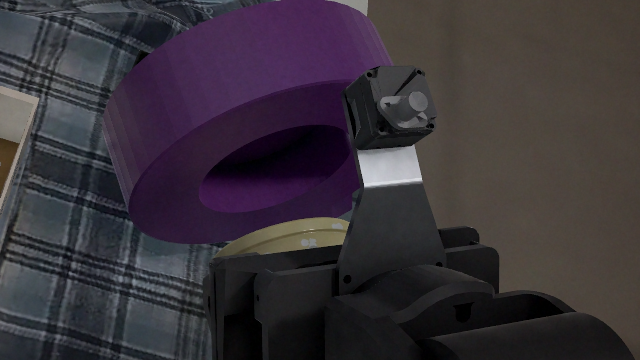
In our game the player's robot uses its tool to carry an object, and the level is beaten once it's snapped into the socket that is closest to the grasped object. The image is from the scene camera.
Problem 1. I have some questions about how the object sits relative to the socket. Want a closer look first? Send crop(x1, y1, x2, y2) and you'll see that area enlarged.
crop(110, 50, 400, 340)
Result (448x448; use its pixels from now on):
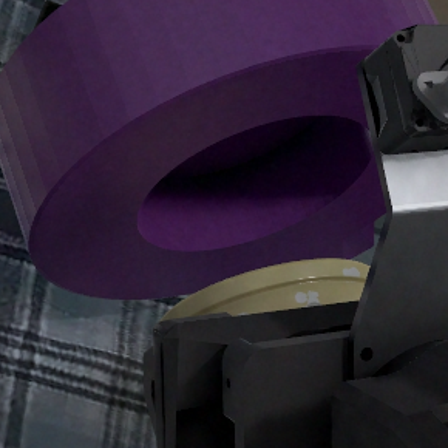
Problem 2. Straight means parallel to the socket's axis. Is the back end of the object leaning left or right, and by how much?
Left, 6°
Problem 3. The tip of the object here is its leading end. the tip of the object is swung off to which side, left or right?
right
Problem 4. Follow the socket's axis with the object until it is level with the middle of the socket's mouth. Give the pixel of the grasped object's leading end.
(230, 211)
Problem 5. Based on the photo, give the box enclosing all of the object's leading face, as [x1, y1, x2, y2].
[155, 256, 377, 346]
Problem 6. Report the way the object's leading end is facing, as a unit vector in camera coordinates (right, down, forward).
[-0.26, -0.90, 0.36]
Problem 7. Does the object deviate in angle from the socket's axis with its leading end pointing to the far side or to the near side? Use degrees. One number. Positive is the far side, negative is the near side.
-3
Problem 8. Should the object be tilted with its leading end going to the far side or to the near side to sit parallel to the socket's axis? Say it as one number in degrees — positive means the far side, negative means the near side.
3
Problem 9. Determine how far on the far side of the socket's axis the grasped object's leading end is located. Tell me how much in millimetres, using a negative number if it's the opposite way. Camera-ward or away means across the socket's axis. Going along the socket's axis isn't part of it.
9.7
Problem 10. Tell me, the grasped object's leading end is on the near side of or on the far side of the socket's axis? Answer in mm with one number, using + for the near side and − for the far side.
-9.7
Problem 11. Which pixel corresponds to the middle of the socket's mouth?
(257, 186)
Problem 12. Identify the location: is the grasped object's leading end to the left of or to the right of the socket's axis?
left
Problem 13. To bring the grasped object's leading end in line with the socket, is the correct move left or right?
right
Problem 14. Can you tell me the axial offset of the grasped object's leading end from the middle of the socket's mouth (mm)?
33.8 mm
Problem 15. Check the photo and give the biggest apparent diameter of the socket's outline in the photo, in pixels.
251 px
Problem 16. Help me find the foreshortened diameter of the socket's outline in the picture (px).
105 px
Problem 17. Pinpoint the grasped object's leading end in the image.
(267, 303)
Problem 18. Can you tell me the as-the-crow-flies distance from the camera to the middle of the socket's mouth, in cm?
47.6 cm
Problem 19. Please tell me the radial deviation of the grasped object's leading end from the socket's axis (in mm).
14.3 mm
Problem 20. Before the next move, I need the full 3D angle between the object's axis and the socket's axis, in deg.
7°
